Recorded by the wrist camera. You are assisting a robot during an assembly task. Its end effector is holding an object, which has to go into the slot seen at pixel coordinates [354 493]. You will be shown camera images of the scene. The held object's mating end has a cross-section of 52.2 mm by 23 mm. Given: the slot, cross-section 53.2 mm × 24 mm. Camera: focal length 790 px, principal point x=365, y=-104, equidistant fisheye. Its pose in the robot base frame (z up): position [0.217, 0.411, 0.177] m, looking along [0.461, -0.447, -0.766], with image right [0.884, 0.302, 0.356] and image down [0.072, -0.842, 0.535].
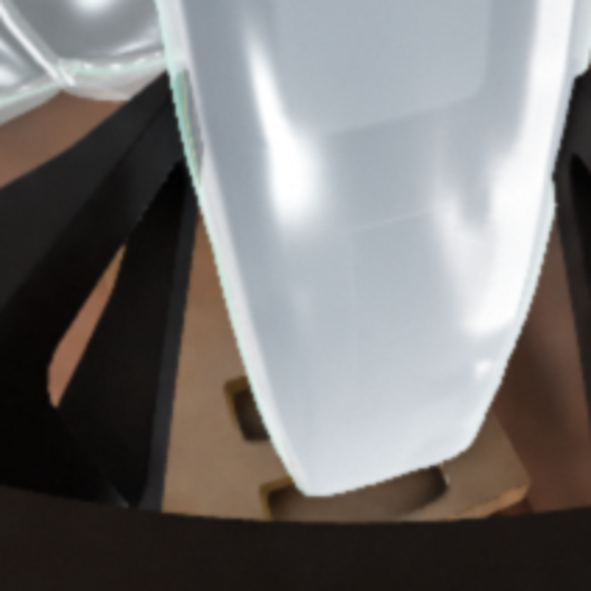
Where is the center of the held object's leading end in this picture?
x=379, y=445
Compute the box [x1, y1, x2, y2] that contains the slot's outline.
[258, 429, 448, 548]
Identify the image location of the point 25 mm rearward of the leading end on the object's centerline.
x=378, y=412
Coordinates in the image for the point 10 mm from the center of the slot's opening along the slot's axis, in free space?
x=350, y=487
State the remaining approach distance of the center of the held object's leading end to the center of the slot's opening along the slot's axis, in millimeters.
Hard to tell from nearly end-on: roughly 5 to 31 mm. A side view would settle it.
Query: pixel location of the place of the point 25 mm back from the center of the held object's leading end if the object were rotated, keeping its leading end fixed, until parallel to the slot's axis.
x=371, y=424
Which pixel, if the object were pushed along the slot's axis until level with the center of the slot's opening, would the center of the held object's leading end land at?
x=383, y=456
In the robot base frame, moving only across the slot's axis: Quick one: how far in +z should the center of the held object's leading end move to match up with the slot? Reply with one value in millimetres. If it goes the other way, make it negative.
8
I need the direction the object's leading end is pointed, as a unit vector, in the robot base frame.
[0.31, -0.95, 0.10]
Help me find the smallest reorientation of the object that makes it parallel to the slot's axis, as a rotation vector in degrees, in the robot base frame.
[5, 2, 7]
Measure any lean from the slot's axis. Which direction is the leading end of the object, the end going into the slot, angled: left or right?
left
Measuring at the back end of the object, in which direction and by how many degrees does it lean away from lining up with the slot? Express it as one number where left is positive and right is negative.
-4°
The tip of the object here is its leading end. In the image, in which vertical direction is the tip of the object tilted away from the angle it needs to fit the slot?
Down
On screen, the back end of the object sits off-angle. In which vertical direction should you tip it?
Down
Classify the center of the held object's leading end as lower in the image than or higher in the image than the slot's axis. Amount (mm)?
12 mm higher
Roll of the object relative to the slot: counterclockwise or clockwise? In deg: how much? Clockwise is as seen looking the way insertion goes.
1° clockwise
